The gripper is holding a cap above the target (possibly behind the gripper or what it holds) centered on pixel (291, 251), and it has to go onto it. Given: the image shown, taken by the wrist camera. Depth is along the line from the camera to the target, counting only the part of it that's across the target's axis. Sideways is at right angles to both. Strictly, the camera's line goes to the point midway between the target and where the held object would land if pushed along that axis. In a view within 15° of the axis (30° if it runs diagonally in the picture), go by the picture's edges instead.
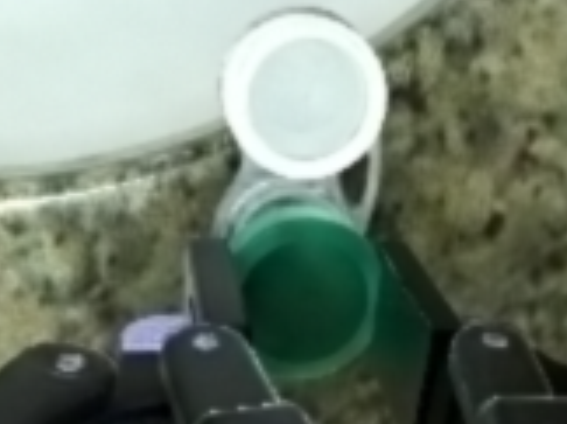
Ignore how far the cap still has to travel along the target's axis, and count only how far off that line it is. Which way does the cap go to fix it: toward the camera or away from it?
Toward the camera, 1.5 mm.
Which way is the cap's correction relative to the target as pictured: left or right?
Right
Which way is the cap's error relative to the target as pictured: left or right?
Left
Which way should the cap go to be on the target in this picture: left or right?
right
